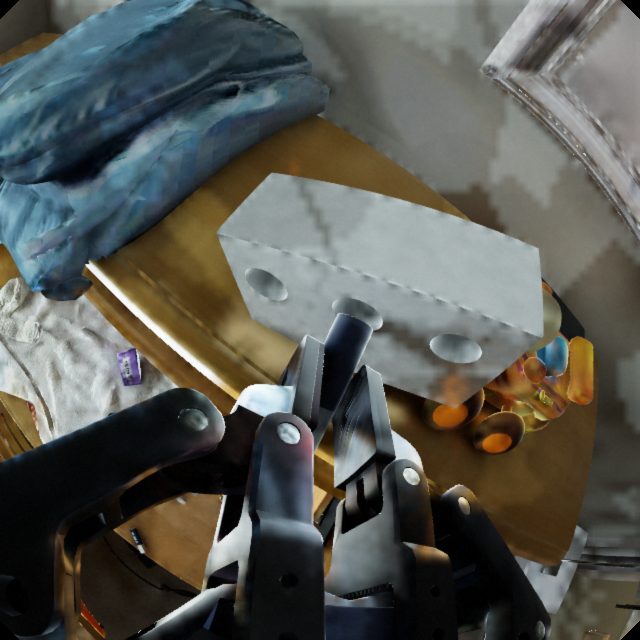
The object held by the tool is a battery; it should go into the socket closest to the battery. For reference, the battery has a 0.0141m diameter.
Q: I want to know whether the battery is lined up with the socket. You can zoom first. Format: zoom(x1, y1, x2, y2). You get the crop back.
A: zoom(270, 260, 420, 410)
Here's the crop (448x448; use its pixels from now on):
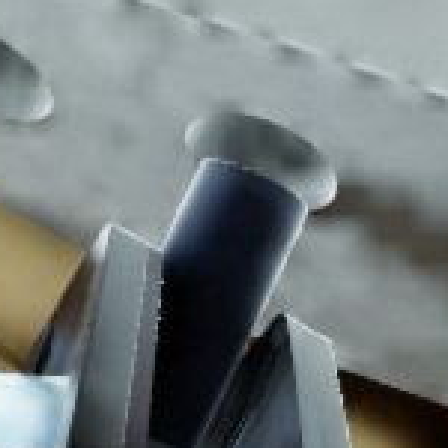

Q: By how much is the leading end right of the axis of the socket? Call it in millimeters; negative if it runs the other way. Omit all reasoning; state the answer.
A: 0.5

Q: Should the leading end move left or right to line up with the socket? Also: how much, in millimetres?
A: Left, 0.5 mm

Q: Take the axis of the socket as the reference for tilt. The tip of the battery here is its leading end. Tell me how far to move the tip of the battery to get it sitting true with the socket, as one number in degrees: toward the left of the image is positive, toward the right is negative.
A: 2°

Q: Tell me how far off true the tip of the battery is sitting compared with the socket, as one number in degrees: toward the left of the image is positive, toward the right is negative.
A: -2°

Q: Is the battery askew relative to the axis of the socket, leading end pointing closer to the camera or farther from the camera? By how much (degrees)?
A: Closer, 19°

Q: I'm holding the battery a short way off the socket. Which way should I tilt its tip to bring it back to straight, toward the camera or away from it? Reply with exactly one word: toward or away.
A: away

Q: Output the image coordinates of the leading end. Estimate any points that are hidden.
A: (256, 182)

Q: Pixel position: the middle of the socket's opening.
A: (259, 165)

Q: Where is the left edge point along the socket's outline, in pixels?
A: (186, 134)

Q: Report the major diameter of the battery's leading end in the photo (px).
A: 116 px

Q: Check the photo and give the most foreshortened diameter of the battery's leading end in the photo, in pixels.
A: 23 px

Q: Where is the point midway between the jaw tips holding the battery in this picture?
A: (182, 342)

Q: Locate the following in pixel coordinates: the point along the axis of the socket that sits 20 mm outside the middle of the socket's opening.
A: (200, 302)

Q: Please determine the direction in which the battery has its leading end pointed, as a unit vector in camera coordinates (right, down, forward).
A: [0.43, -0.89, 0.15]

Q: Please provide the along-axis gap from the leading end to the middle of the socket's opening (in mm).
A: 3.8 mm

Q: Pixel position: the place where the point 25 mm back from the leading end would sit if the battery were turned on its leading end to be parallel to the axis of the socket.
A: (177, 365)

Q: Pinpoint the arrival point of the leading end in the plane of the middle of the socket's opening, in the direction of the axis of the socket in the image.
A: (267, 158)

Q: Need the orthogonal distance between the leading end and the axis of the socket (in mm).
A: 2.3 mm
